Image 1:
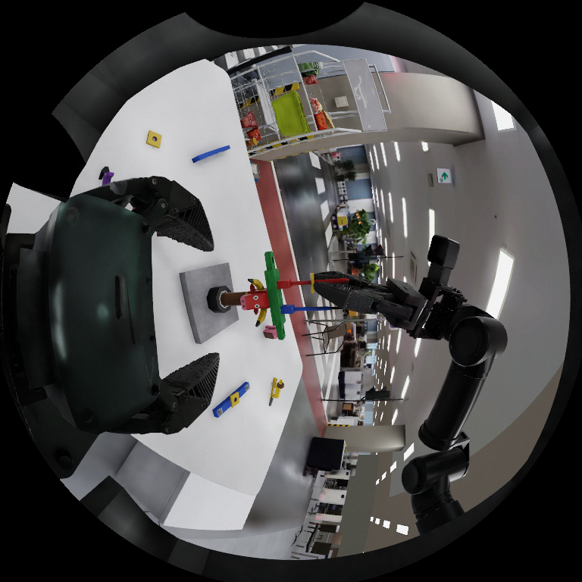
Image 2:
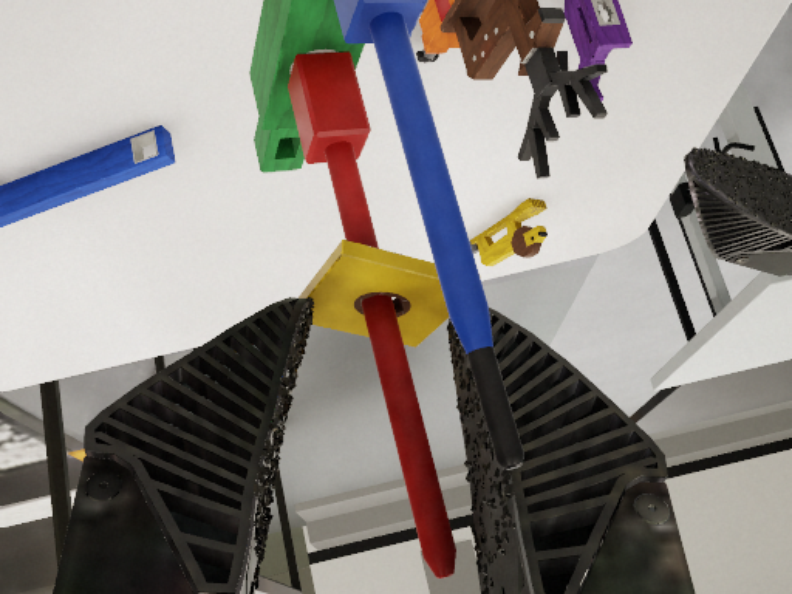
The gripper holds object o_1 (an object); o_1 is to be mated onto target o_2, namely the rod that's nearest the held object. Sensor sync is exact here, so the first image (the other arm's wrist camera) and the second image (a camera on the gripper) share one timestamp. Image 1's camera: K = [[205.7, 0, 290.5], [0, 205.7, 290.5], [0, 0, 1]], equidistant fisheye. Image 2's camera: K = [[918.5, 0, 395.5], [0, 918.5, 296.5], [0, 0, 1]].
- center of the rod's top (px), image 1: (290, 283)
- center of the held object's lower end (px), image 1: (311, 282)
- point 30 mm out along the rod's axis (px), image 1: (309, 282)
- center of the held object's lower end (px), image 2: (382, 290)
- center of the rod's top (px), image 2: (338, 149)
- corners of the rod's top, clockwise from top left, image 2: (314, 135), (373, 130), (360, 161), (305, 166)
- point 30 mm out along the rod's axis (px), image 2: (372, 282)
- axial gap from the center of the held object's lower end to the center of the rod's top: 32.0 mm
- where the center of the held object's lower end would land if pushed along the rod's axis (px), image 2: (346, 148)
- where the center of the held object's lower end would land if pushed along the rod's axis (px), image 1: (290, 284)
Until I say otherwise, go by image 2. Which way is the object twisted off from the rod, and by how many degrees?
Clockwise, 11°
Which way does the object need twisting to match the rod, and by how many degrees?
Counterclockwise, 11°
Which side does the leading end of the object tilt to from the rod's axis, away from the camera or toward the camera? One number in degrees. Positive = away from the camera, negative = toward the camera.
11
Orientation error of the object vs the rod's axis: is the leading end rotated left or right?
right
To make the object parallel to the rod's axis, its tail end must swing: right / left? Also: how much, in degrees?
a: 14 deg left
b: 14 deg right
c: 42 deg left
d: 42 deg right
b
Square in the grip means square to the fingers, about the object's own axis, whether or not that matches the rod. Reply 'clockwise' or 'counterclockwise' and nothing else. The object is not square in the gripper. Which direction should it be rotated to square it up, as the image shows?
counterclockwise
